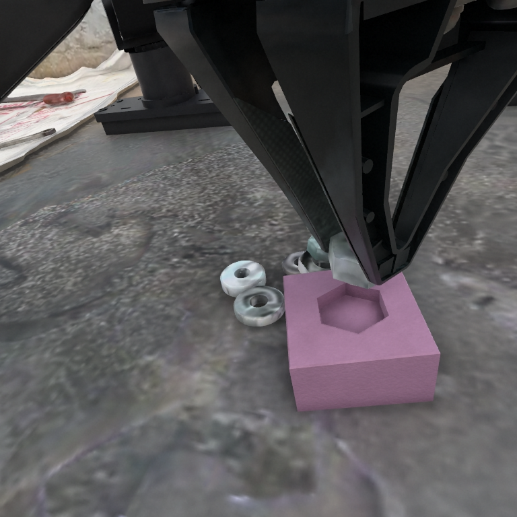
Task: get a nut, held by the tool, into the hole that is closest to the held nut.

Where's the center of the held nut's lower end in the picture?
(360,267)
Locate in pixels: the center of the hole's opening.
(351,306)
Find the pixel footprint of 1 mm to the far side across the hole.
2.0
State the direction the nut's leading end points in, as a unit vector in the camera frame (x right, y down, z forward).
[0.06, 0.78, 0.62]
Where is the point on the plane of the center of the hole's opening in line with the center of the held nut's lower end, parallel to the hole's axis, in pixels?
(360,302)
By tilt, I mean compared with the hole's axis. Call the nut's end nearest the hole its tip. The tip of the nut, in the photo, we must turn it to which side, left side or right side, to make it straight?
right
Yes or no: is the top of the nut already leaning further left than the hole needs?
no
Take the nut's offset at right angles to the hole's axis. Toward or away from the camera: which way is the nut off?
Away from the camera
